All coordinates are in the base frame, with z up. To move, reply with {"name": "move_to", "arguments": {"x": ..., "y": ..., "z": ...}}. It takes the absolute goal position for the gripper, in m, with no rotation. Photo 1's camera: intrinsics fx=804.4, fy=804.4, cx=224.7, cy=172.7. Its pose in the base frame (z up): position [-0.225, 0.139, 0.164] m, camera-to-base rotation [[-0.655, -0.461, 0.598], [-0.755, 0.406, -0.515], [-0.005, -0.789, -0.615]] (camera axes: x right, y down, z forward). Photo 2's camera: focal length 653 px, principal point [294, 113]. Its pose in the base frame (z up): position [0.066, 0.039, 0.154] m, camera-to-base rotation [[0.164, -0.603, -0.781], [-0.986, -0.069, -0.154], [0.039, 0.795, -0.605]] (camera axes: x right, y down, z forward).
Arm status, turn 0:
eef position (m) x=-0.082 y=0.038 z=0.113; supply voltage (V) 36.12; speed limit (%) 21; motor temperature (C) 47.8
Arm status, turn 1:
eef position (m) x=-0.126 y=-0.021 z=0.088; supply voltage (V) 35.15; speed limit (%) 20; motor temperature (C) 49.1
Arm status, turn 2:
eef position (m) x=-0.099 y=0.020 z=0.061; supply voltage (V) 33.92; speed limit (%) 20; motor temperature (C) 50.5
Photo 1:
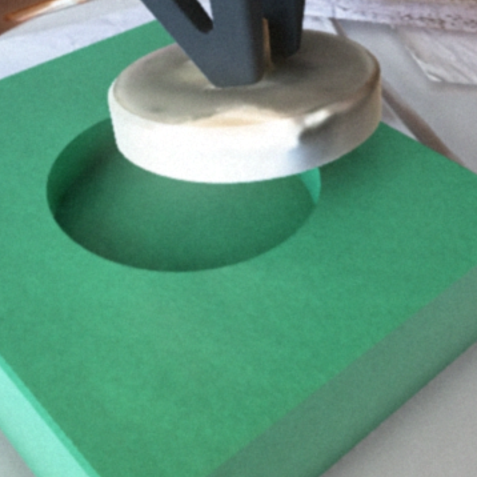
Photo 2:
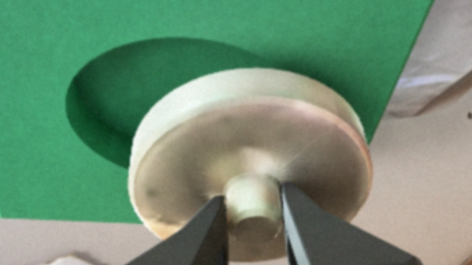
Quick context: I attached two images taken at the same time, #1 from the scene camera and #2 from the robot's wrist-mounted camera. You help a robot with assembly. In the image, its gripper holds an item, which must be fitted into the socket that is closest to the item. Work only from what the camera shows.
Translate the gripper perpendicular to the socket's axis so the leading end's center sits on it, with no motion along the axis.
{"name": "move_to", "arguments": {"x": -0.096, "y": 0.039, "z": 0.061}}

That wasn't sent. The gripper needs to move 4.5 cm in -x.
{"name": "move_to", "arguments": {"x": -0.144, "y": 0.020, "z": 0.061}}

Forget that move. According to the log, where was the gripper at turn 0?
x=-0.082 y=0.038 z=0.113
